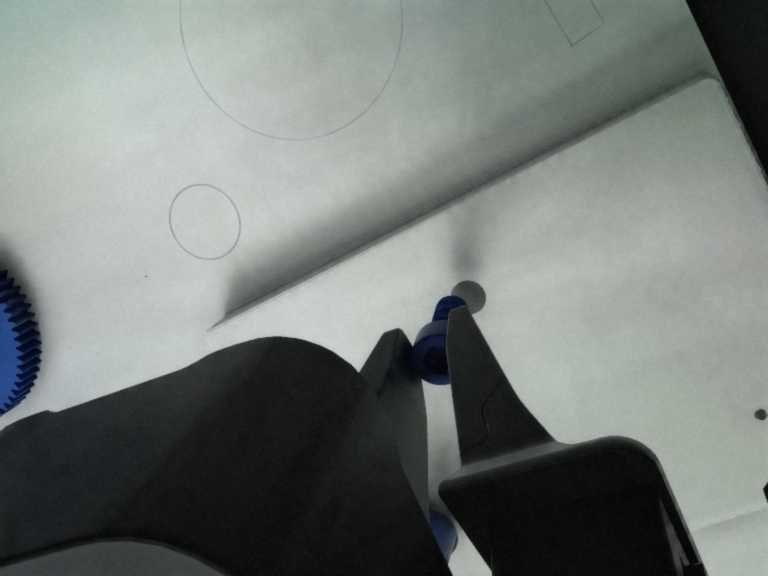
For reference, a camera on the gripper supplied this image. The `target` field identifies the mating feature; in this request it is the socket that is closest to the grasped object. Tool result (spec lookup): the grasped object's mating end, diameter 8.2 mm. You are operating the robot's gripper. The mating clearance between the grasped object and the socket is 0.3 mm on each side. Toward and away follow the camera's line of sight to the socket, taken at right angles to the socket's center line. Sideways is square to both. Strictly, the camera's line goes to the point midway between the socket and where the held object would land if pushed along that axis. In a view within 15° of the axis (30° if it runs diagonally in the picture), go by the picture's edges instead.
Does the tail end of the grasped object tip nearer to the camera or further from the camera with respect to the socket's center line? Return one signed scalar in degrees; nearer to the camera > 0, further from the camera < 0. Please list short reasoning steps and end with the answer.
If it were straight, the grasped object would be seen about 21° from end-on
It's seen about 24° from end-on
Its tail end leans 24 - 21 = 3° further from the camera, so its leading end points nearer to the camera
Answer: -3

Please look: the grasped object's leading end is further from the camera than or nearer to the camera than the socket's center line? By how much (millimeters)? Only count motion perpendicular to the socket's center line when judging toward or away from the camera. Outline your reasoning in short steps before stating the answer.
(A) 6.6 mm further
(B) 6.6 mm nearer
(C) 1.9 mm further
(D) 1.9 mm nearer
Leading end at (452,309), socket at (468,297)
Gap along the axis ≈ 8.3 mm
Pushed straight in, it lands at (457,299)
Its miss has a component of 7.0 px further from the camera
Scale that way ≈ 3.63 px/mm
Offset = 7.0 / 3.63 = 1.9 mm
Answer: C

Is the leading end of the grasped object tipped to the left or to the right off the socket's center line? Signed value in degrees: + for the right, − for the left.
-5
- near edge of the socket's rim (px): (475,282)
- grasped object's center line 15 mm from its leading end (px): (445,334)
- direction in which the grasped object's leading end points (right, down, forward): [0.18, -0.36, 0.91]
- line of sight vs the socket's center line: 20°
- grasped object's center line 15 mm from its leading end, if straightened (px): (441,329)
